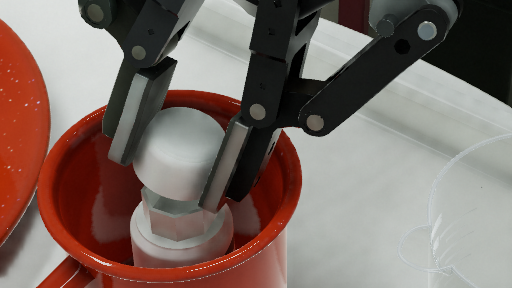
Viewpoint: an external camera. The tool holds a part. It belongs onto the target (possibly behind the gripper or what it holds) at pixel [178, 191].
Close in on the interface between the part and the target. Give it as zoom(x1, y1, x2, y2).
zoom(90, 110, 250, 270)
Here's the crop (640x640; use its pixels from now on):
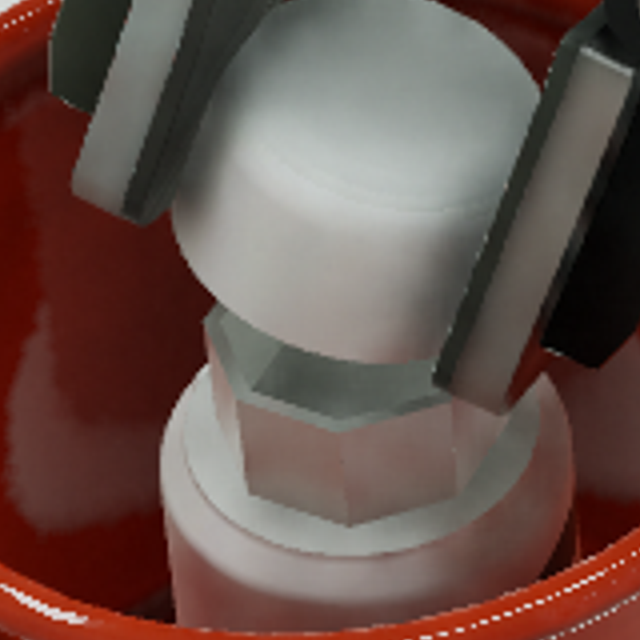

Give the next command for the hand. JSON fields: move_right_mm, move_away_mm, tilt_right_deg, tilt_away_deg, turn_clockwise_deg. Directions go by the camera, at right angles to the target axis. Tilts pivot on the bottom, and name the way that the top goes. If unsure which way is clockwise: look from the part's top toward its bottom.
{"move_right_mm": -0.7, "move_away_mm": -1.4, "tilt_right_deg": -16, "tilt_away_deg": 2, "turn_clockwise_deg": 0}

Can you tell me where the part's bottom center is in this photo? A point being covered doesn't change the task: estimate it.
x=352, y=225

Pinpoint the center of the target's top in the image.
x=354, y=324

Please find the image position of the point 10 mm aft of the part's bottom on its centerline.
x=375, y=146

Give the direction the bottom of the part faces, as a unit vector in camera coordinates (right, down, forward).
[-0.24, 0.70, 0.68]

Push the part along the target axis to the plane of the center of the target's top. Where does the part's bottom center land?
x=361, y=312

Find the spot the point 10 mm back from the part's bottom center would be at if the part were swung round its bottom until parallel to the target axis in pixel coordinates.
x=344, y=143
